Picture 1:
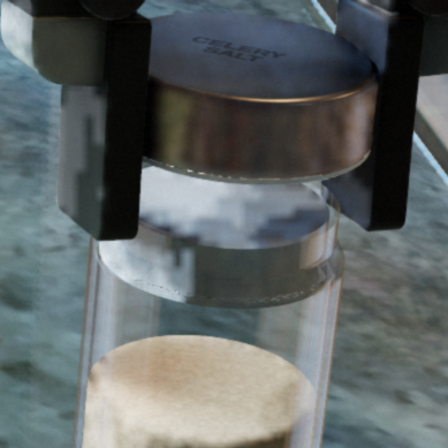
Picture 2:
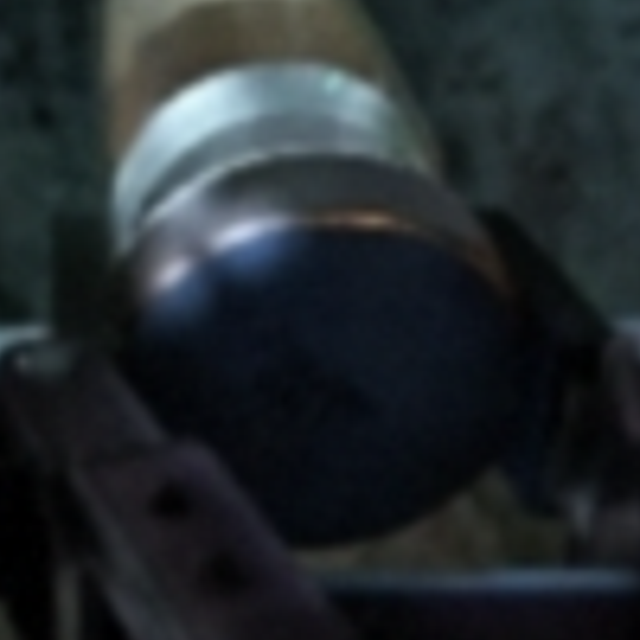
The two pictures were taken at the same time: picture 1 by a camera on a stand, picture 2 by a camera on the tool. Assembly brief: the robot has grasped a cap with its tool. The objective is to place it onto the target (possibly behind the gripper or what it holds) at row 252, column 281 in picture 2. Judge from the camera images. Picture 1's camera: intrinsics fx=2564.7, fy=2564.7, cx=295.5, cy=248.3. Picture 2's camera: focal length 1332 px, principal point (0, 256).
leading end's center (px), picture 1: (236, 135)
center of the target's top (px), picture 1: (223, 196)
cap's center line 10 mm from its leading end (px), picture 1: (242, 79)
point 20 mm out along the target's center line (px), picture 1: (235, 88)
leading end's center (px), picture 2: (296, 323)
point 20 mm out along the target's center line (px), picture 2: (307, 346)
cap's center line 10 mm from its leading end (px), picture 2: (311, 371)
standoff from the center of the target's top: 12.3 mm
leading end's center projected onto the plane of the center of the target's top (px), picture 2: (281, 267)
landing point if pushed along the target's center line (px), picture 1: (229, 202)
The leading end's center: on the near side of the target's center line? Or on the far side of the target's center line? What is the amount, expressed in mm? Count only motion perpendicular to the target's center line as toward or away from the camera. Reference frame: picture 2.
2.1 mm to the far side
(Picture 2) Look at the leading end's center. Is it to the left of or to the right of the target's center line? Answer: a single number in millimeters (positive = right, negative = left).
-0.5
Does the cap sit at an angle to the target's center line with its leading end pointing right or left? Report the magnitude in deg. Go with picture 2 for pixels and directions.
1° left
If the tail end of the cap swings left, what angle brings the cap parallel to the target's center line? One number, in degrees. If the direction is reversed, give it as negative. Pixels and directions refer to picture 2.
1
